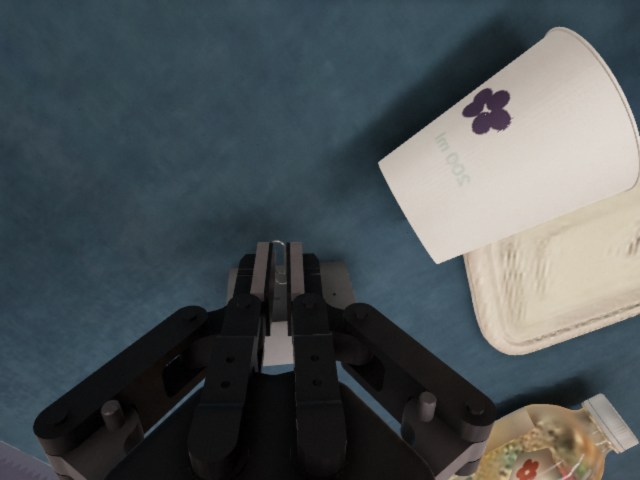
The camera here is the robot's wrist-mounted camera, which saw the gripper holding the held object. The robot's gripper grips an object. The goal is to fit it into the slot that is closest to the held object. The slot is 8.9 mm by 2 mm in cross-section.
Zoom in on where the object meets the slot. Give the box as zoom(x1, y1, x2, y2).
zoom(240, 230, 340, 330)
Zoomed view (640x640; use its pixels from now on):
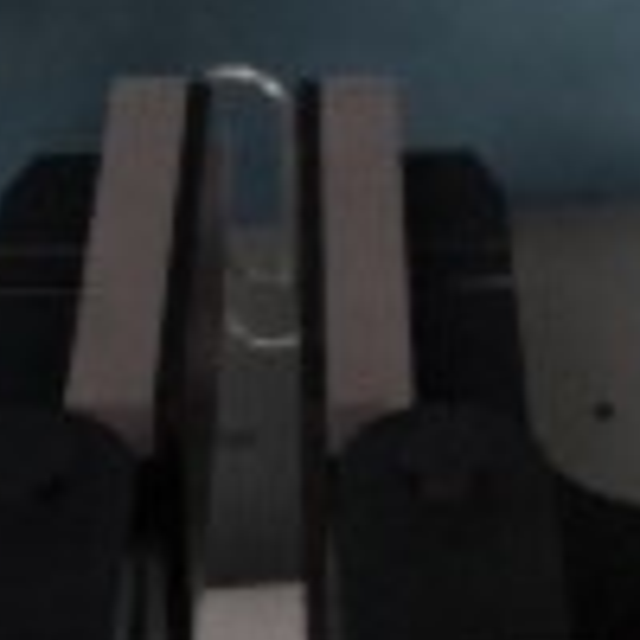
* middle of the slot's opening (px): (201,442)
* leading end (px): (263,343)
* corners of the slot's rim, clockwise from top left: (142,437), (259,429), (261,446), (142,455)
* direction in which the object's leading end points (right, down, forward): [-0.03, 0.71, 0.71]
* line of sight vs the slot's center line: 49 degrees
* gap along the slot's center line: 9.7 mm
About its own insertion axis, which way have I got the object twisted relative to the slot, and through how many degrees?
Clockwise, through 20 degrees.
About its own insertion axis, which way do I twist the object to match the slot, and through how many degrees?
Counterclockwise, through 20 degrees.
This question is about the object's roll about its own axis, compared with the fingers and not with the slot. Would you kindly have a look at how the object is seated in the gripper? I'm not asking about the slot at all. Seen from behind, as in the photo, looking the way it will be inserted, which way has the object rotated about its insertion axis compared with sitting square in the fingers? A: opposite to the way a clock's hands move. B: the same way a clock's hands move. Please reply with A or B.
B
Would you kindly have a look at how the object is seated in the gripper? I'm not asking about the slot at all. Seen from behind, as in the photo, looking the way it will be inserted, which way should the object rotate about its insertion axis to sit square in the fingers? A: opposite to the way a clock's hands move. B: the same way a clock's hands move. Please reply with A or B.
A
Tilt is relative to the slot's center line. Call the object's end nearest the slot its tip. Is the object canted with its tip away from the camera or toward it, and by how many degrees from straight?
Tip away from the camera, 11°
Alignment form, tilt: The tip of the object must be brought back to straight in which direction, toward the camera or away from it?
The tip must be brought back 11° toward the camera.
